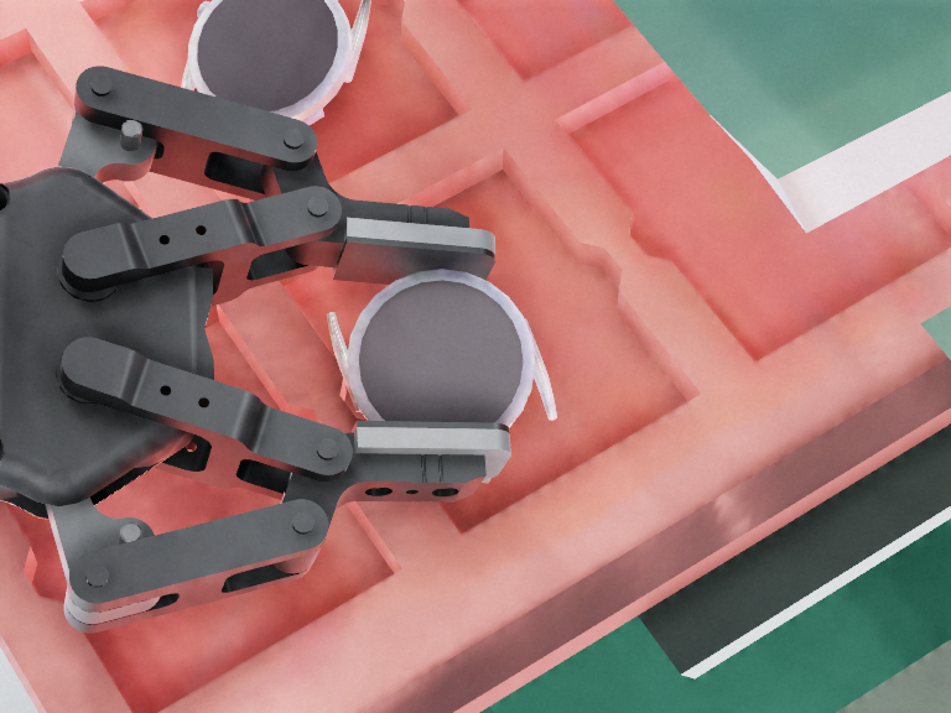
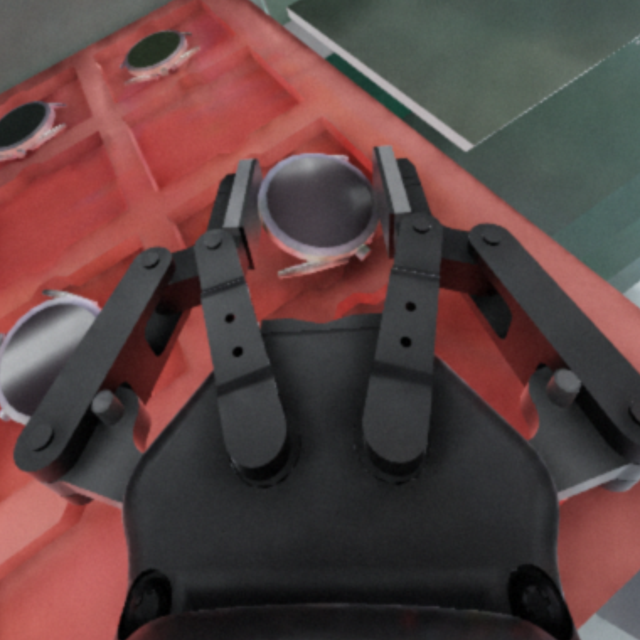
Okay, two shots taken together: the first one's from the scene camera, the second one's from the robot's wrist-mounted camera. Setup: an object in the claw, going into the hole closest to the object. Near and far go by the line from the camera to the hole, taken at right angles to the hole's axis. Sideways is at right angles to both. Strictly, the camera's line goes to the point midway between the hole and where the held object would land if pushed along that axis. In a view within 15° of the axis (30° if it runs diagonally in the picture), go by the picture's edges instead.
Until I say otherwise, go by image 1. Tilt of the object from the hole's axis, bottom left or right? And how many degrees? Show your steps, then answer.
Bottom at [441, 367]
10 mm back along its center line: [440, 361]
If it were straight, that would be at [441, 347]
The difference has a component of 0.3 px left
At about 4.09 px/mm, that's 0.3 / 4.09 = 0.1 mm
Its tail end leans asin(0.1 / 10) = 1° that way, so its bottom points right
=> right, 1°
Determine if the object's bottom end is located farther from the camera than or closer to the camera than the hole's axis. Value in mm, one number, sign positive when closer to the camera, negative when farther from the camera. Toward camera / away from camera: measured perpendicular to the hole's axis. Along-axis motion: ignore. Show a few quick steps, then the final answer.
Image 1: bottom at [441, 367], hole at [483, 331]
Image 2: bottom at [315, 213], hole at [282, 211]
Let g be the gap along the axis, d the offset away from image 1's camera, and s the offset to the right in image 1
s ≈ -10.5 mm
In image 1 it looks -9.3 mm out along the axis: 0.51 g + 0.86 d + 0.02 s = -9.3
In image 2 it looks 11.3 mm across the axis (right is positive): -0.9 d + 0.44 s = 11.3
Solving: g = 12.0 mm, d = -17.7 mm
=> 17.7
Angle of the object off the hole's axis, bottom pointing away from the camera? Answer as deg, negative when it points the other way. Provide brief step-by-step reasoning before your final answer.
If it were straight, the object would be seen about 30° from end-on
It's seen about 9° from end-on
Its tail end leans 30 - 9 = 21° closer to the camera, so its bottom points farther from the camera
=> 21
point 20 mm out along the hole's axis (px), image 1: [484, 290]
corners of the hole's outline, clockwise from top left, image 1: [256, 277], [516, 139], [716, 386], [446, 544]
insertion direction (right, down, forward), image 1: [-0.01, 0.50, 0.86]
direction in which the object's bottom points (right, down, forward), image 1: [0.00, 0.17, 0.99]
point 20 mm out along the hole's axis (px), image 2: [268, 185]
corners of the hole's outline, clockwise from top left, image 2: [162, 208], [318, 110], [428, 215], [230, 355]
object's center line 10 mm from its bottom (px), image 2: [319, 199]
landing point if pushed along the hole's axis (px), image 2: [321, 228]
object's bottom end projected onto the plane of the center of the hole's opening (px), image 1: [441, 390]
